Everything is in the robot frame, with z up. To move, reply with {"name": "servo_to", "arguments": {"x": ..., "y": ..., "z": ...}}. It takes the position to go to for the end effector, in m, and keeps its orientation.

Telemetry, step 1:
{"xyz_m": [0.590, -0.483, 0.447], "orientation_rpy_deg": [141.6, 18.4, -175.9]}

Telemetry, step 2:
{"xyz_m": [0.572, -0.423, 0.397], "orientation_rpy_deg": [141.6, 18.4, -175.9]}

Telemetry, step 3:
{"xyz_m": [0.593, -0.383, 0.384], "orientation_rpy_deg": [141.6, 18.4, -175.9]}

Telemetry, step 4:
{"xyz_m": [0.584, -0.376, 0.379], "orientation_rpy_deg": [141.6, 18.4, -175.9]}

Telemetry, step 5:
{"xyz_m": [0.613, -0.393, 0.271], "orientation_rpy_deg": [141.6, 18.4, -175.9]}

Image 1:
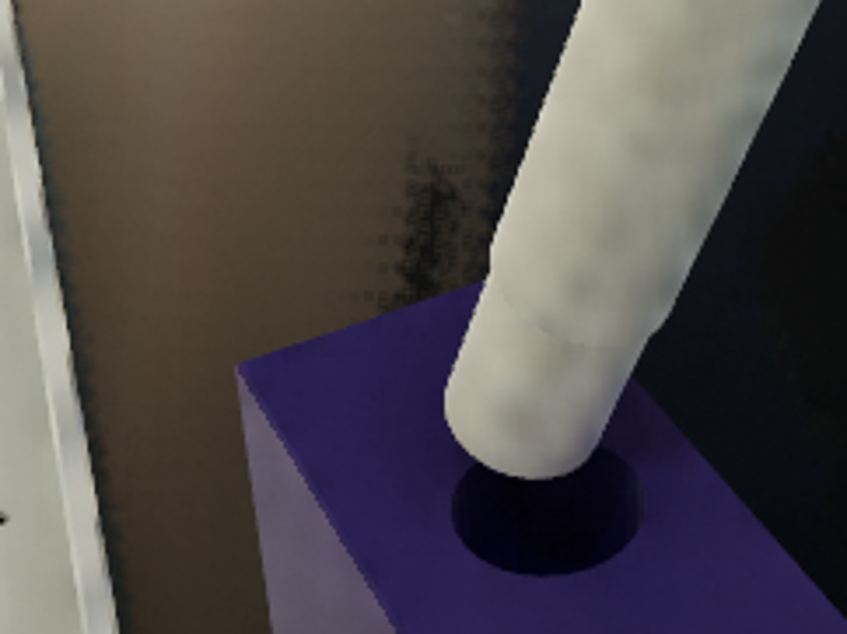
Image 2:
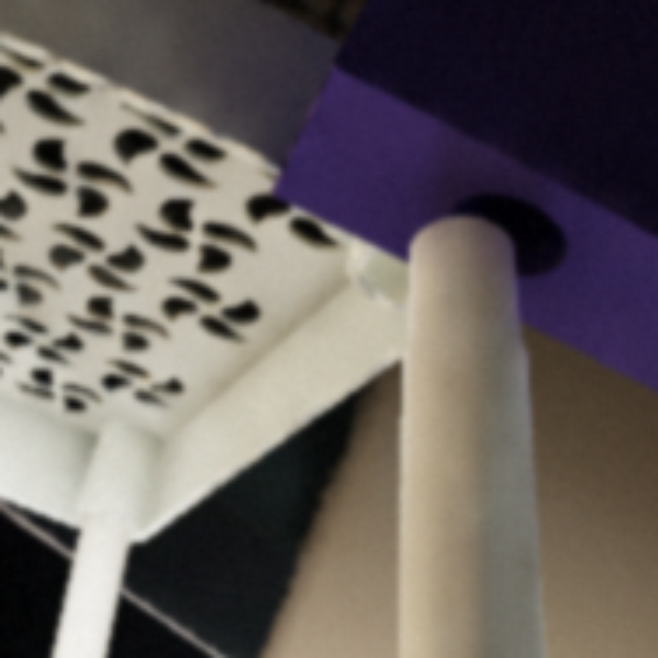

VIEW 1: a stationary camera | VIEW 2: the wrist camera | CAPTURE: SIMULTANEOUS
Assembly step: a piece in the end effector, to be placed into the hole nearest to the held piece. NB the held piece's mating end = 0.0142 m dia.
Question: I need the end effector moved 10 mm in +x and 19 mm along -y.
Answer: {"name": "servo_to", "arguments": {"x": 0.623, "y": -0.412, "z": 0.271}}
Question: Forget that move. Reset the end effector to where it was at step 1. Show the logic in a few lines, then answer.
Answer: Now at [0.613, -0.393, 0.271]
Move by [-0.023, -0.090, 0.176]
x: 0.613 - 0.023 = 0.590
y: -0.393 - 0.090 = -0.483
z: 0.271 + 0.176 = 0.447
=> {"name": "servo_to", "arguments": {"x": 0.590, "y": -0.483, "z": 0.447}}
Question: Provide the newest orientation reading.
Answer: [141.6, 18.4, -175.9]
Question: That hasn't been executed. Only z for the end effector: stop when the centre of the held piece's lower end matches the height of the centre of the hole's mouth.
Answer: {"name": "servo_to", "arguments": {"x": 0.613, "y": -0.393, "z": 0.266}}
